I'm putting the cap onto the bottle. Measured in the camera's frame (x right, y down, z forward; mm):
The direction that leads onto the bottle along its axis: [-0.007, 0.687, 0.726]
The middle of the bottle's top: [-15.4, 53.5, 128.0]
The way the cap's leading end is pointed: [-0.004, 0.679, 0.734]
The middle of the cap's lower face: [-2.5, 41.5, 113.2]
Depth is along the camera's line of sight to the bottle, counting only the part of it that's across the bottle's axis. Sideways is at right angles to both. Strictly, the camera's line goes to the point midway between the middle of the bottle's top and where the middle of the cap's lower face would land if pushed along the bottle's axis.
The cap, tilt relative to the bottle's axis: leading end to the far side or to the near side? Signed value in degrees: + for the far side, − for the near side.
1

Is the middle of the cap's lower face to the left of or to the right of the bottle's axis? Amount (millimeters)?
right, 12 mm

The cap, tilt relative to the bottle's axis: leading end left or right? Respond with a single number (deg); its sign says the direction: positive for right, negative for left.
0

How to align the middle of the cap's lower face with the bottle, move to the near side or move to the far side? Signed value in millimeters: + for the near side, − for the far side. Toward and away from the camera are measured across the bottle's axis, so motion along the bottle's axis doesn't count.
-4
